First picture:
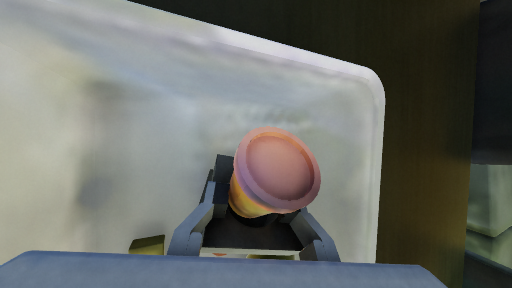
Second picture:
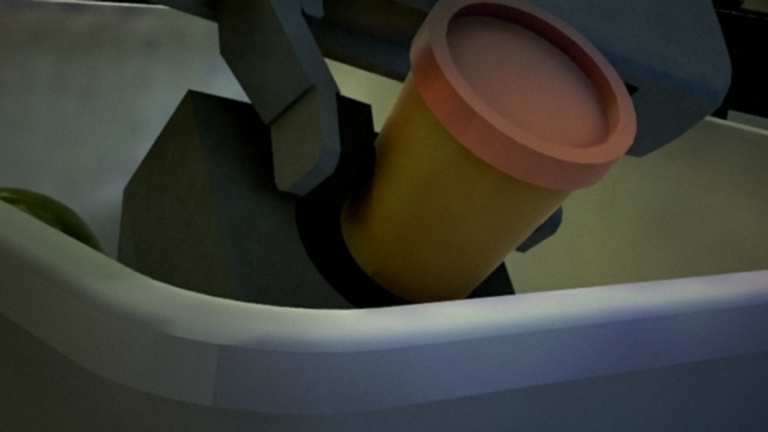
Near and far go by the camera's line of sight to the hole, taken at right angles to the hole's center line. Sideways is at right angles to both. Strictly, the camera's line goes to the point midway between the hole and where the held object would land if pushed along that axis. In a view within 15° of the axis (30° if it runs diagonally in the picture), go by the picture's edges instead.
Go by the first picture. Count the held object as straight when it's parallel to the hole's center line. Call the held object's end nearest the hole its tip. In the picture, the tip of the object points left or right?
left
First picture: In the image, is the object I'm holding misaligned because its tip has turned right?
No
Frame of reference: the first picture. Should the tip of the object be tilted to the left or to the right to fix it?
The tip should be tilted to the right.
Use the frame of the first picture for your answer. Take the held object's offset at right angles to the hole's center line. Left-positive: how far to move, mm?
-5.2 mm
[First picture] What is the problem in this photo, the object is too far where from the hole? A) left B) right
A
